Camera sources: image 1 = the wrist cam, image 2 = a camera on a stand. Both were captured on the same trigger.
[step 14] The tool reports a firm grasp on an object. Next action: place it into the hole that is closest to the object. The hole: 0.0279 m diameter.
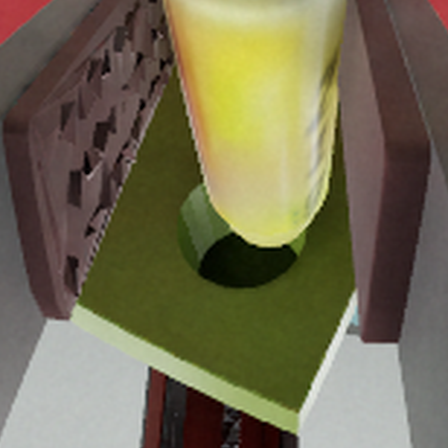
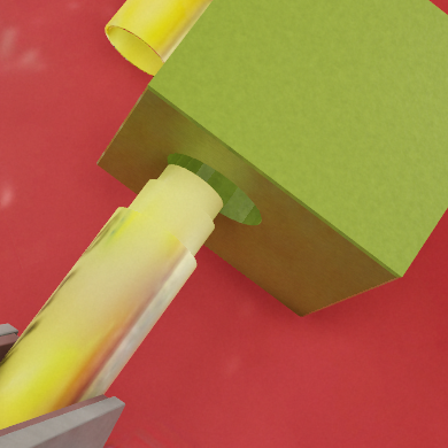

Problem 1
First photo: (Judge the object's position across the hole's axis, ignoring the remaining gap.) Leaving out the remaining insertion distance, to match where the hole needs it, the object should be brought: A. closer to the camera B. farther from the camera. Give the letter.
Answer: A
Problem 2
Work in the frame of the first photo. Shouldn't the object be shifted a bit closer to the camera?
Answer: Yes
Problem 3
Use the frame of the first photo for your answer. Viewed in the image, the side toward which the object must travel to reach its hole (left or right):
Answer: Left
